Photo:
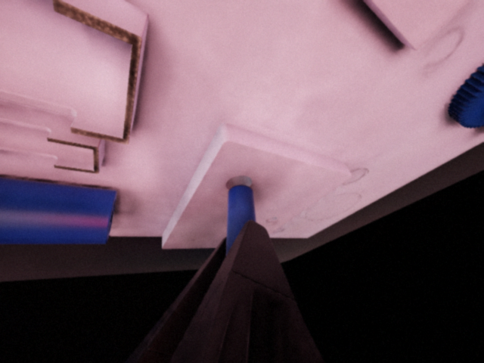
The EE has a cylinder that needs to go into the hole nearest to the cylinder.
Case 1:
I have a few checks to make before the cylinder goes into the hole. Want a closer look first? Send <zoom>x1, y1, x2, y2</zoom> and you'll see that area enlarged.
<zoom>190, 150, 300, 260</zoom>
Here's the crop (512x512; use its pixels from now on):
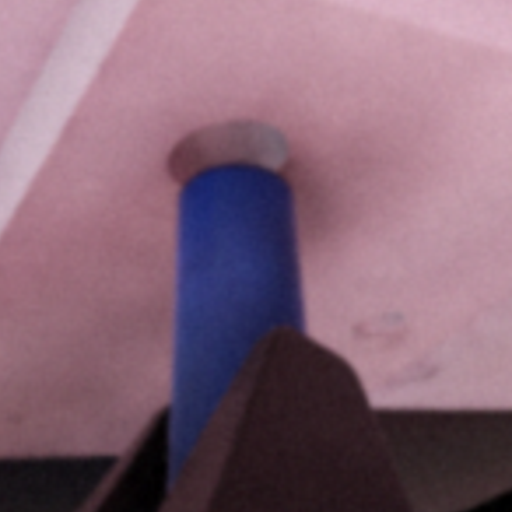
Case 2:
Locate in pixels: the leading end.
(236, 201)
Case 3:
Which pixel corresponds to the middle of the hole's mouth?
(228, 158)
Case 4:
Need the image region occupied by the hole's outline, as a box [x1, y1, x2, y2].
[167, 121, 287, 192]
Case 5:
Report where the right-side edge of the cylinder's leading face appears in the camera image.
(295, 194)
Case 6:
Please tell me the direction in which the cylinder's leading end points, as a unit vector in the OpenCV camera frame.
[-0.03, -0.70, 0.71]
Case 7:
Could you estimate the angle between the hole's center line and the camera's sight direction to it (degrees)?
56 deg
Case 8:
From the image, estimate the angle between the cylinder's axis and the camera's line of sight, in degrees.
48 deg
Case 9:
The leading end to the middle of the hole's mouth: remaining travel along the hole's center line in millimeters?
7.2 mm
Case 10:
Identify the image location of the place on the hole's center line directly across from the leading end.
(237, 202)
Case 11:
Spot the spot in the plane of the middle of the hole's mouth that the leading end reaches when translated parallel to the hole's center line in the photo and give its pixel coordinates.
(226, 157)
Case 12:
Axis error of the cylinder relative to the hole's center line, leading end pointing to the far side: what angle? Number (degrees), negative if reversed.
11
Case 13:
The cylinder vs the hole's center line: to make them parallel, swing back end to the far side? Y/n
Yes
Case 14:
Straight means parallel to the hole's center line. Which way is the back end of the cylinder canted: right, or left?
It's canted left.
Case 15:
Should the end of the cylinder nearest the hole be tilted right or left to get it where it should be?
left
